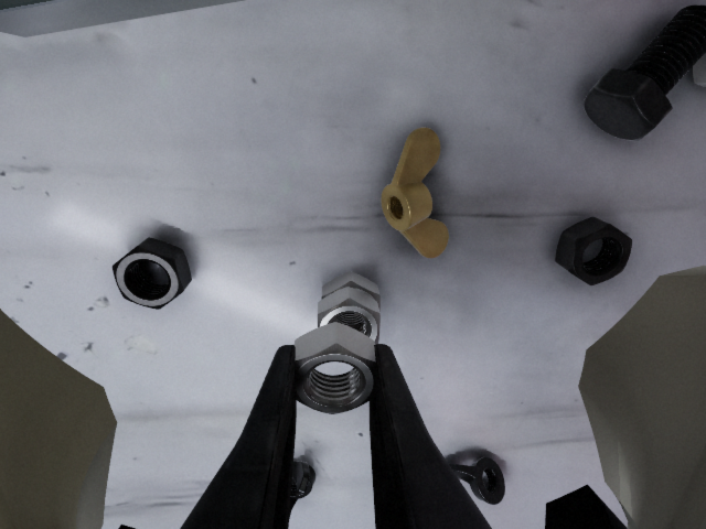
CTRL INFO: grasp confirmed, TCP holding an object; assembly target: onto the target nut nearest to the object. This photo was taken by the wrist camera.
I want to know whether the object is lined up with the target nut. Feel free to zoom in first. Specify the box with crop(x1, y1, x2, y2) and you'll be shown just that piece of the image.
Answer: crop(220, 250, 440, 470)
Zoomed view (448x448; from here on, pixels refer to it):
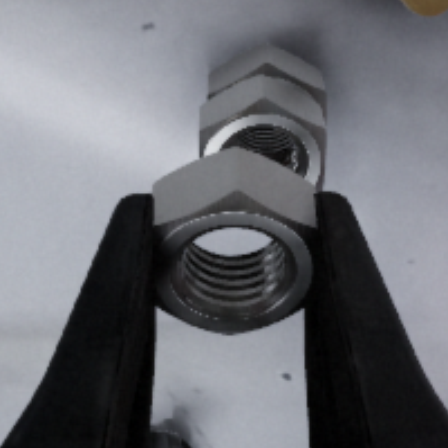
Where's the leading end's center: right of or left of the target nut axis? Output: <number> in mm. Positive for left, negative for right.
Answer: 5.3
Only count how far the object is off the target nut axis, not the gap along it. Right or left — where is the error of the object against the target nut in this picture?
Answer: Left
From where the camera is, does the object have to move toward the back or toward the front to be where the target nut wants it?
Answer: back
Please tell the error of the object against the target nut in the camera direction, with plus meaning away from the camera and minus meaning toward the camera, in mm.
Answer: -8.7 mm
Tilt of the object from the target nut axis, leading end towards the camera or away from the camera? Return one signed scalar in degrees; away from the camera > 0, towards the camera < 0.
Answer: -6
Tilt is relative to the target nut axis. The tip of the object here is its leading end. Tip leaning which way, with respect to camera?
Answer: Toward the camera.
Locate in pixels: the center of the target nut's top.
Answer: (261, 165)
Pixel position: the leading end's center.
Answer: (232, 214)
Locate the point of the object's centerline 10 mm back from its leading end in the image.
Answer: (233, 263)
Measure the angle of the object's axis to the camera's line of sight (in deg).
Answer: 41°
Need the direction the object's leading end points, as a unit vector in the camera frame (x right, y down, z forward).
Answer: [-0.05, -0.47, 0.88]
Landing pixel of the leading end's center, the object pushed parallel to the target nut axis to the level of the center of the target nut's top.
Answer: (230, 125)
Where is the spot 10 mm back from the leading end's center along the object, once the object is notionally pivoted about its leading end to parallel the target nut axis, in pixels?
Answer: (233, 257)
